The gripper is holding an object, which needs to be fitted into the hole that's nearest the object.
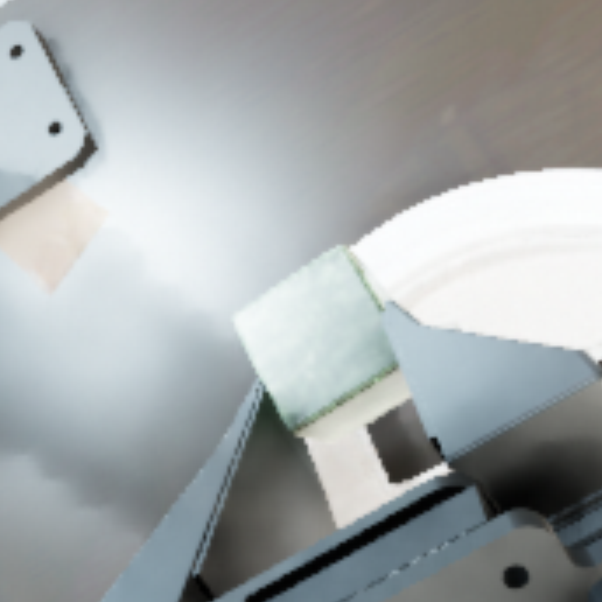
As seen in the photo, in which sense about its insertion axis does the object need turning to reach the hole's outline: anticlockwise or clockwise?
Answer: clockwise
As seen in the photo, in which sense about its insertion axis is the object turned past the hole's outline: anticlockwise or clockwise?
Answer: anticlockwise
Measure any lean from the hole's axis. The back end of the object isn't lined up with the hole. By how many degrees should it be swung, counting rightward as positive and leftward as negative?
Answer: +4°
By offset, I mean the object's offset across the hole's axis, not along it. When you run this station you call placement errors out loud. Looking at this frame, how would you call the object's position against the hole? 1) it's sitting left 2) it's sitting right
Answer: 1
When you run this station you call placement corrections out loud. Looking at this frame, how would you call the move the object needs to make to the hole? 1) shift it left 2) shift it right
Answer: 2
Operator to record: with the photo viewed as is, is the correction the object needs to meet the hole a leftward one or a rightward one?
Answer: Rightward
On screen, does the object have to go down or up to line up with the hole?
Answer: Down
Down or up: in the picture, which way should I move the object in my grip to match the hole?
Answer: down
